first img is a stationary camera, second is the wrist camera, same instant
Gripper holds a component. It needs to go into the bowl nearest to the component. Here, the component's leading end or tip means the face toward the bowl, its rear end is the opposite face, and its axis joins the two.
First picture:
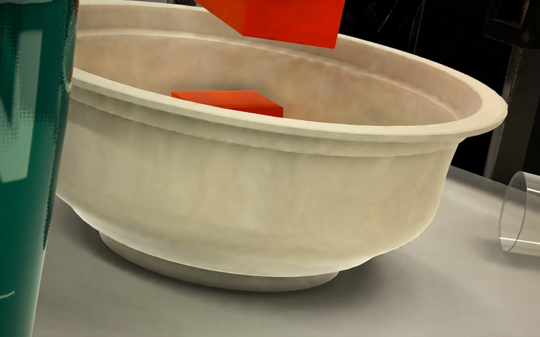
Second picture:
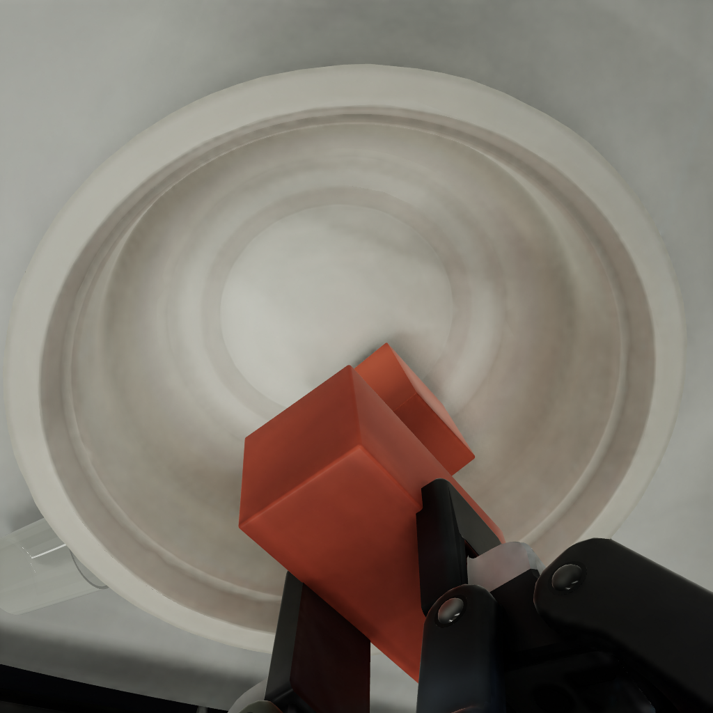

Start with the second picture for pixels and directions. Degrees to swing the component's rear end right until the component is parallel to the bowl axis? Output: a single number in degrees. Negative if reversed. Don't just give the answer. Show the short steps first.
Leading end at x=378, y=485
20 mm back along its center line: x=388, y=546
If it were straight, that would be at x=390, y=544
The difference has a component of 3.1 px left
At about 4.83 px/mm, that's 3.1 / 4.83 = 0.6 mm
Its rear end leans asin(0.6 / 20) = 2° that way, so its leading end points right
So: 2
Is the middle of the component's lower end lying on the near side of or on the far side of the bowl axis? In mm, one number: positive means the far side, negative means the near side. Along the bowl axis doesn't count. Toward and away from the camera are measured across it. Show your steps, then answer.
The second picture: leading end at x=378, y=485, bowl at x=357, y=418
The first picture: leading end at x=257, y=22, bowl at x=251, y=58
Let g be the gap along the axis, d the offset away from the second picture's camera, and s the offset to the right in the second picture
s ≈ 1.9 mm
In the second picture it looks 16.0 mm out along the axis: 0.54 g + 0.84 d - 0.01 s = 16.0
In the first picture it looks 11.3 mm out along the axis: 0.98 g + 0.19 d + 0.03 s = 11.3
Solving: g = 8.9 mm, d = 13.4 mm
So: 13.4
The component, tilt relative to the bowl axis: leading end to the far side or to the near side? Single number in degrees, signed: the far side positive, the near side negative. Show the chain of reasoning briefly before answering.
Leading end at x=378, y=485
20 mm back along its center line: x=388, y=546
If it were straight, that would be at x=390, y=544
The difference has a component of 2.1 px to the far side
At about 3.71 px/mm, that's 2.1 / 3.71 = 0.6 mm
Its rear end leans asin(0.6 / 20) = 2° that way, so its leading end points to the near side
So: -2
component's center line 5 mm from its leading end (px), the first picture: x=260, y=6
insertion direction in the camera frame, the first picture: [-0.16, 0.95, 0.27]
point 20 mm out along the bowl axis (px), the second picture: x=366, y=469
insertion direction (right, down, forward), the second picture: [-0.10, -0.46, 0.88]
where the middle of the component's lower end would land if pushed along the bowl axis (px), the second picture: x=374, y=463
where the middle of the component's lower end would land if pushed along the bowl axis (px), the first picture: x=253, y=50
